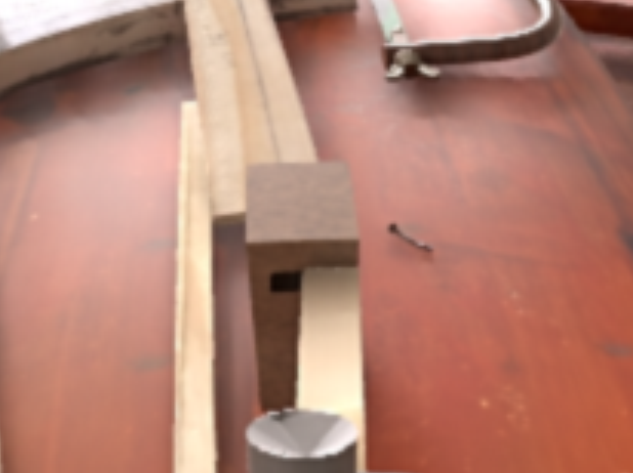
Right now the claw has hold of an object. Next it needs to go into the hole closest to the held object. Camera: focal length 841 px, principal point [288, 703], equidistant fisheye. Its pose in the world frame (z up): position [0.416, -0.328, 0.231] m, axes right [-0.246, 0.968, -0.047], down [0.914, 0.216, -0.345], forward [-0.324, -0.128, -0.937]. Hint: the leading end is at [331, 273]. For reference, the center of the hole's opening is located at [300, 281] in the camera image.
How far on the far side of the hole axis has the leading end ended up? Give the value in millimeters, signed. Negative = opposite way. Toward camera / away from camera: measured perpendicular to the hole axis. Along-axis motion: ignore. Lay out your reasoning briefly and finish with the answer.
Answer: Leading end at [331, 273], hole at [300, 281]
Gap along the axis ≈ 0.3 mm
Pushed straight in, it lands at [331, 273]
Its miss has a component of 6.3 px towards the camera
Scale that way ≈ 2.47 px/mm
Offset = 6.3 / 2.47 = 2.6 mm
=> -2.6
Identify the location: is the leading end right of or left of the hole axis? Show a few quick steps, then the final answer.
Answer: Leading end at [331, 273], hole at [300, 281]
Gap along the axis ≈ 0.3 mm
Pushed straight in, it lands at [331, 273]
Its miss has a component of 30.7 px right
Scale that way ≈ 3.4 px/mm
Offset = 30.7 / 3.4 = 9.0 mm
=> Right
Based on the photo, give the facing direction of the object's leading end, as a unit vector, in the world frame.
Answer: [-0.98, -0.22, 0.00]
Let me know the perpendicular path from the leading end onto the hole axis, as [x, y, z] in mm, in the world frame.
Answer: [2.5, -8.6, -2.8]
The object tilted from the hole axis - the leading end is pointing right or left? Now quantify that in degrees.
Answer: Right, 4 degrees
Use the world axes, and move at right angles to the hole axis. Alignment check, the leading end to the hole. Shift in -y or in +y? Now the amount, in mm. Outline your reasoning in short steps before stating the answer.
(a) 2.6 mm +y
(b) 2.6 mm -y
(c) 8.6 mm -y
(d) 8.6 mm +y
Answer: Move right ≈ -9.0 mm, along [-0.27, 0.96, 0.03]
Move away from the camera ≈ 2.5 mm, along [-0.01, 0.03, -1.00]
y: -9.0 × 0.96 + 2.5 × 0.03 = -8.6 mm
=> c
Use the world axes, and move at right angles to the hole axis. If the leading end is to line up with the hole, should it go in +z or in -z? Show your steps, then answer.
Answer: Move right ≈ -9.0 mm, along [-0.27, 0.96, 0.03]
Move away from the camera ≈ 2.5 mm, along [-0.01, 0.03, -1.00]
z: -9.0 × 0.03 + 2.5 × -1.0 = -2.8 mm
=> -z
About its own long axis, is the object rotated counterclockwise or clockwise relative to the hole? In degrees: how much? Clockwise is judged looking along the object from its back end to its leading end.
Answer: Counterclockwise, 2 degrees
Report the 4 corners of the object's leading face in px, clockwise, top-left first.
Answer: [302, 266], [359, 265], [359, 281], [303, 282]
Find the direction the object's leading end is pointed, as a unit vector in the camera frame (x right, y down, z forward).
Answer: [0.03, -0.94, 0.34]
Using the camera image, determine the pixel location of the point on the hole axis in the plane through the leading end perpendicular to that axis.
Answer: [300, 282]
